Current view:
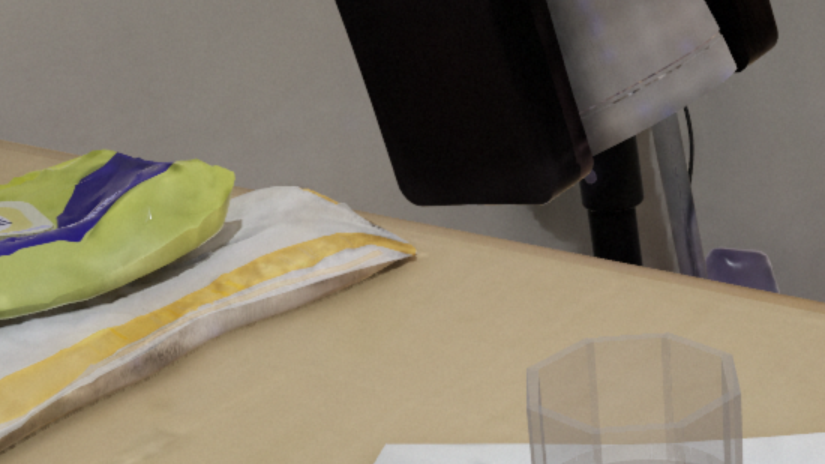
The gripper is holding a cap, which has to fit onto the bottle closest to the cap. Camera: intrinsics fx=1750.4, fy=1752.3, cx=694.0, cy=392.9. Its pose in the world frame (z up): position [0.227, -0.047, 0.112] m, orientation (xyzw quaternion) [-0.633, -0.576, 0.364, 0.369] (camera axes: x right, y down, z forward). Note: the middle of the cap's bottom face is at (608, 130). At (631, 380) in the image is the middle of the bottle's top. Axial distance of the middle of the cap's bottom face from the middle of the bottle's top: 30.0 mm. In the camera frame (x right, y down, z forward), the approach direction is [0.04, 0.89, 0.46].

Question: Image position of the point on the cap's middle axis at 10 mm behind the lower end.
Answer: (567, 49)
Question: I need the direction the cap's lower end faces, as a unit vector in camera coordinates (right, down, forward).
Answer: [0.44, 0.86, 0.25]
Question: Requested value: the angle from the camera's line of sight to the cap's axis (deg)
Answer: 84 deg
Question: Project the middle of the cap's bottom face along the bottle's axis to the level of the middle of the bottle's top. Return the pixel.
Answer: (623, 369)
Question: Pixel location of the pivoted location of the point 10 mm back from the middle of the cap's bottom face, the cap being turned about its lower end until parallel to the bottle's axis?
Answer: (603, 43)
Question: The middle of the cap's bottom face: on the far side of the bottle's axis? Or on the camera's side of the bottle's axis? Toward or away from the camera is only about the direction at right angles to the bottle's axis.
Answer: far side
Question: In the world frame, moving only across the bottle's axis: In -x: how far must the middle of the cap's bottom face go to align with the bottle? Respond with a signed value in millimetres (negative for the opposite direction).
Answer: -2.9
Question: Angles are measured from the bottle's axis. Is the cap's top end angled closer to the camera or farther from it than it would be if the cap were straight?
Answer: It's angled farther from the camera.
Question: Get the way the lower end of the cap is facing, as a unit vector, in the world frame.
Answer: [0.21, 0.40, -0.90]
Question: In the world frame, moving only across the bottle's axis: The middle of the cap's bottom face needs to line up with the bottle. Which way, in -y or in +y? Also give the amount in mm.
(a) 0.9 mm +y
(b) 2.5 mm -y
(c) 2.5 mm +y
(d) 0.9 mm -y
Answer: a
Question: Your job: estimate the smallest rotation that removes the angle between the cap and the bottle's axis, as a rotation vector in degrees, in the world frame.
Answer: [-23, 12, 0]
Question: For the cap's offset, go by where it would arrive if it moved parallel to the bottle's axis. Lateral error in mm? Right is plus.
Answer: -0.9 mm
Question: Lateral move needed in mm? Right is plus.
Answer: 0.9 mm
